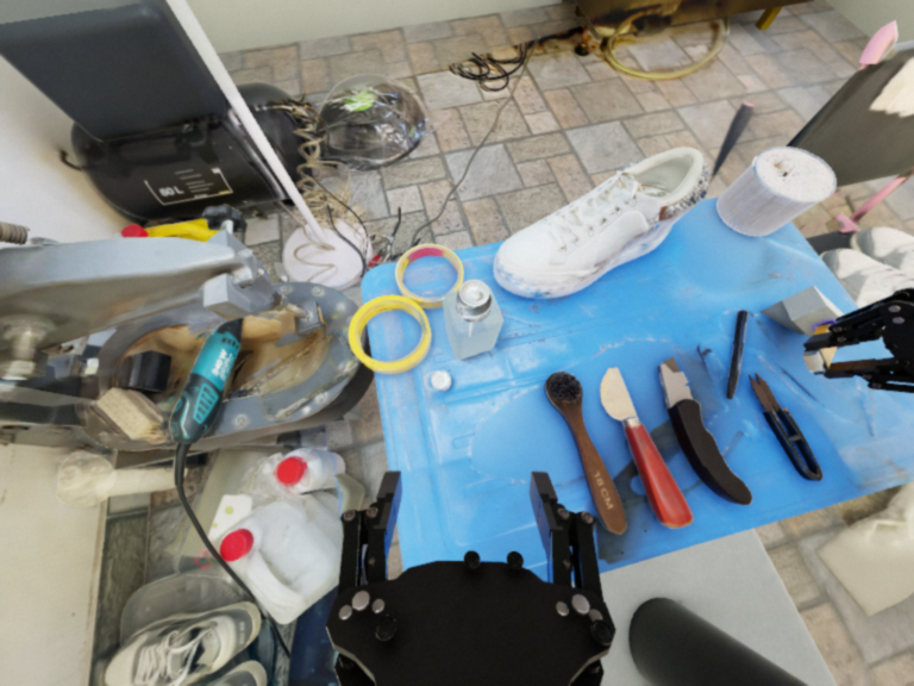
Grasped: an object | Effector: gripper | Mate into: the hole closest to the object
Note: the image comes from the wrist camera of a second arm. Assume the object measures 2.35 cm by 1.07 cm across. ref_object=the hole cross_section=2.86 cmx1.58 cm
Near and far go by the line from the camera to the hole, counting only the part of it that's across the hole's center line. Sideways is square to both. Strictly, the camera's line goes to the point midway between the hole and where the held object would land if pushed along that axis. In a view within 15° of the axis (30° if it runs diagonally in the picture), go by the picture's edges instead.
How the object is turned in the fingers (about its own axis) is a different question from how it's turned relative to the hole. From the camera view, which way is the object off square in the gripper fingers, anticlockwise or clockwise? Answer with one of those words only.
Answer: clockwise
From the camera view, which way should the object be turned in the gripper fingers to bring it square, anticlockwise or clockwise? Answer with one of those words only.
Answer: anticlockwise
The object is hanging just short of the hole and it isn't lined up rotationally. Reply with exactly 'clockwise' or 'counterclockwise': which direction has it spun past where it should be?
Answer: clockwise
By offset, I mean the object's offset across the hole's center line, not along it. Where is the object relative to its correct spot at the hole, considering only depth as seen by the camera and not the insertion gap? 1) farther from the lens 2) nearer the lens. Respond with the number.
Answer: 2
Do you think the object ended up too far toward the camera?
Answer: Yes
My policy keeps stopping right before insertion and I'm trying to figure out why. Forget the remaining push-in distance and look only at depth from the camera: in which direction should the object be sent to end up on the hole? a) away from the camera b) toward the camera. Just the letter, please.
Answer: a
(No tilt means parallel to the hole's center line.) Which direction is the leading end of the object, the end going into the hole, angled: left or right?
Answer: right
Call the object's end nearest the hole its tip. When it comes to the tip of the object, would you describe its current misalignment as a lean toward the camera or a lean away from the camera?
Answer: Away
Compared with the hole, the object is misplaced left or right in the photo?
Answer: Left
